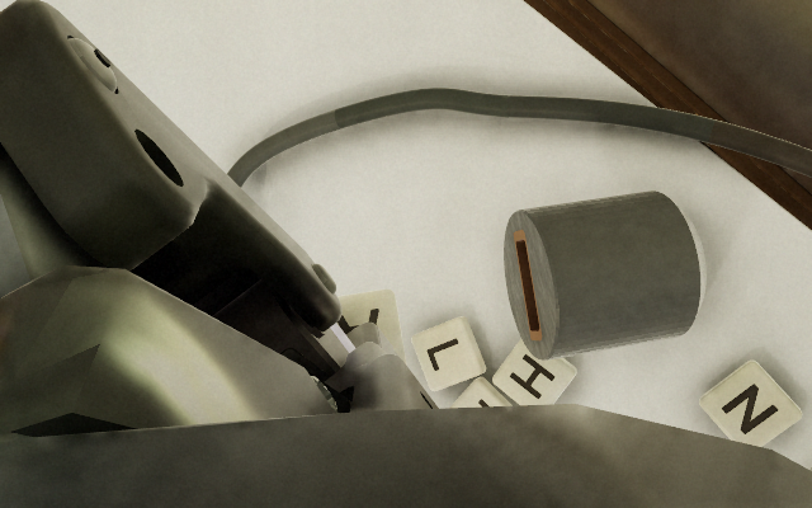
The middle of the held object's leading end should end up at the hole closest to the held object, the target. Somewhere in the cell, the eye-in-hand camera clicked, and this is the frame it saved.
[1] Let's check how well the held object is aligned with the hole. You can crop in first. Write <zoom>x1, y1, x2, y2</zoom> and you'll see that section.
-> <zoom>330, 180, 590, 440</zoom>
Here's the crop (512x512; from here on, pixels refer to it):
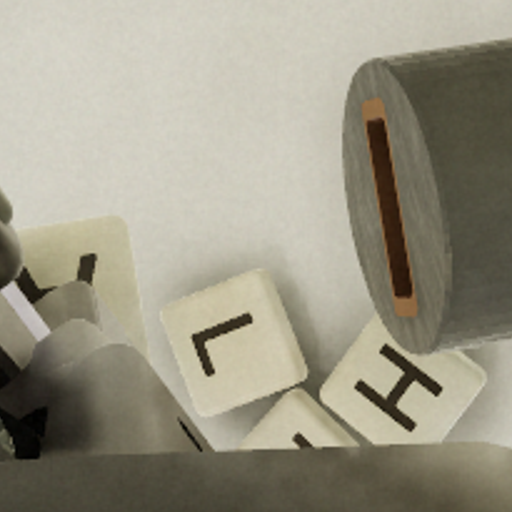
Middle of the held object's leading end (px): [135, 299]
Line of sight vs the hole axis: 72°
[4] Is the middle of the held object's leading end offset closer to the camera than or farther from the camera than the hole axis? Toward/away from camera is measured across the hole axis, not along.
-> Closer
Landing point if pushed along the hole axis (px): [416, 252]
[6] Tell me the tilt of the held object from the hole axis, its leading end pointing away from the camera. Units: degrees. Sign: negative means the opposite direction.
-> +14
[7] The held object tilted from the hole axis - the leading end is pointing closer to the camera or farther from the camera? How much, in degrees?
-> 14° farther
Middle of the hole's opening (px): [389, 207]
